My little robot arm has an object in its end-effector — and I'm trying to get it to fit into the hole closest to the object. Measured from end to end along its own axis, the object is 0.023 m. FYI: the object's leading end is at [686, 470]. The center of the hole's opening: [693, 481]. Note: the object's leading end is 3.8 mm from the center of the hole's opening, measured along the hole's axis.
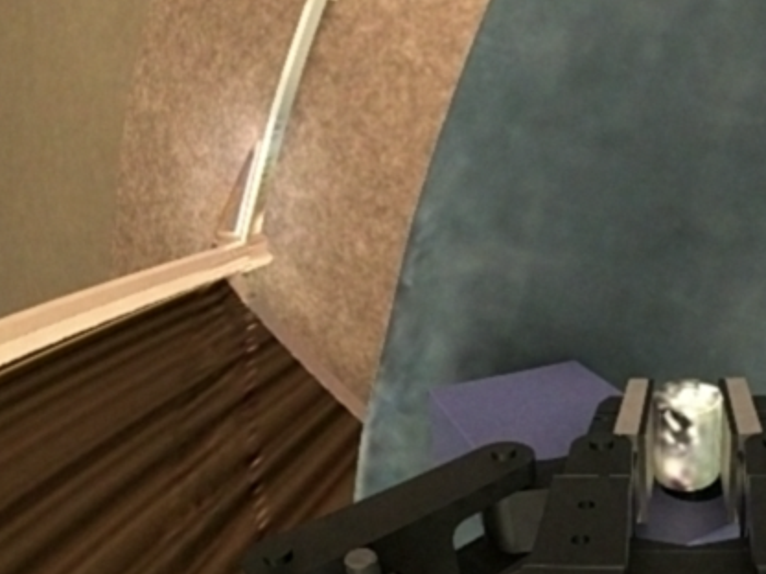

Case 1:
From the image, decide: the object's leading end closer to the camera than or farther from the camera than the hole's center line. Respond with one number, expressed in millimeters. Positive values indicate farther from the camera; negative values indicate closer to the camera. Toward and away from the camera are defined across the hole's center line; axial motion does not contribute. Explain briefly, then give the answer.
Leading end at [686, 470], hole at [693, 481]
Gap along the axis ≈ 3.8 mm
Pushed straight in, it lands at [685, 482]
Its miss has a component of 1.9 px closer to the camera
Scale that way ≈ 2.13 px/mm
Offset = 1.9 / 2.13 = 0.9 mm
Answer: -0.9
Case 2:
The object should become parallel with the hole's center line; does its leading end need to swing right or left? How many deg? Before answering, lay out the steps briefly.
Leading end at [686, 470]
20 mm back along its center line: [687, 405]
If it were straight, that would be at [693, 402]
The difference has a component of 5.3 px left
At about 4.18 px/mm, that's 5.3 / 4.18 = 1.3 mm
Its tail end leans asin(1.3 / 20) = 4° that way, so its leading end points right
Answer: 4 deg left
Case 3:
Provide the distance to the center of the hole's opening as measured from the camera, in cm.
16.1 cm
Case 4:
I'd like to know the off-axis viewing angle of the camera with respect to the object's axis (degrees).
51
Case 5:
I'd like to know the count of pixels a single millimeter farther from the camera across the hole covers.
2.1
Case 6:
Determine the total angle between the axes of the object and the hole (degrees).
7
